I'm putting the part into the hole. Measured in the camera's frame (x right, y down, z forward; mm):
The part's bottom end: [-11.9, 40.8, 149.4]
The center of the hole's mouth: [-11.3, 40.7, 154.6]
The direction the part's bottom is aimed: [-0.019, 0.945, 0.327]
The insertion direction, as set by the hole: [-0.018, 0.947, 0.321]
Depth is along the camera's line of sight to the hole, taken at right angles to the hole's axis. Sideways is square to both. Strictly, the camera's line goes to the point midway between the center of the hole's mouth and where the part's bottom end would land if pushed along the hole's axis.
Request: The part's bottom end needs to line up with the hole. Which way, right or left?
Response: right

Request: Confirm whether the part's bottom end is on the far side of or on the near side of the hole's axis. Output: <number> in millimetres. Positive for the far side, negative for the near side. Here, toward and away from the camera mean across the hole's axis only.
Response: -4.9

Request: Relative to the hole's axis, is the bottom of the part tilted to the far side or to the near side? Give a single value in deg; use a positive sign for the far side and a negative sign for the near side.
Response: 0

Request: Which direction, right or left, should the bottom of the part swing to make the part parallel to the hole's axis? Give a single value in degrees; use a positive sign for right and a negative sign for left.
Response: 0
